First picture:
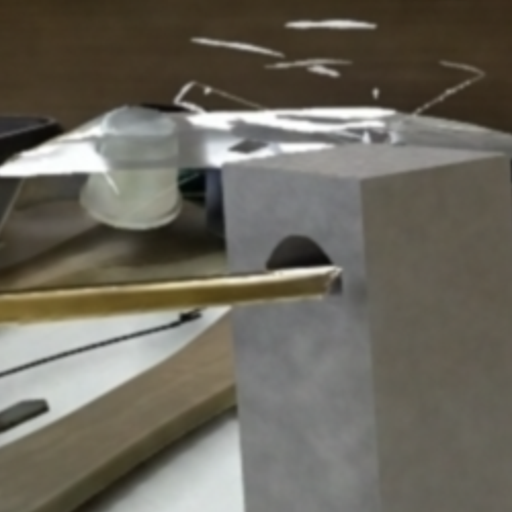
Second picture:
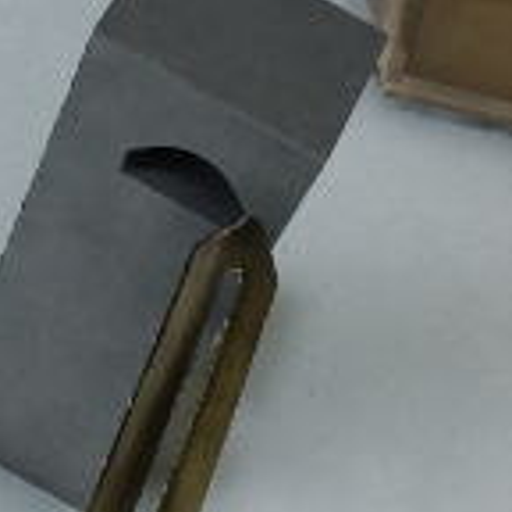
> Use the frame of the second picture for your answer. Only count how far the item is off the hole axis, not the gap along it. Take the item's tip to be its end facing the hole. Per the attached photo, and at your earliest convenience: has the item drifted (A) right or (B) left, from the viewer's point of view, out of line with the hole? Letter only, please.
A
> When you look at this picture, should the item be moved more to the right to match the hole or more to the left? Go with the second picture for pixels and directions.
left
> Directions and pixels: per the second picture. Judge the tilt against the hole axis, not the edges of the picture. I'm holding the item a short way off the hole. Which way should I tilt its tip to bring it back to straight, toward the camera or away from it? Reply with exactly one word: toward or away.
toward
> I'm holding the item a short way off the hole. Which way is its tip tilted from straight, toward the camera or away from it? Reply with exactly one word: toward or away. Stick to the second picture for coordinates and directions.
away
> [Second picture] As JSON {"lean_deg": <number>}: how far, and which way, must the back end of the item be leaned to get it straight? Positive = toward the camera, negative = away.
{"lean_deg": -4}
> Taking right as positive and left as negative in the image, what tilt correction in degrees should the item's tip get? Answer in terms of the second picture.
4°
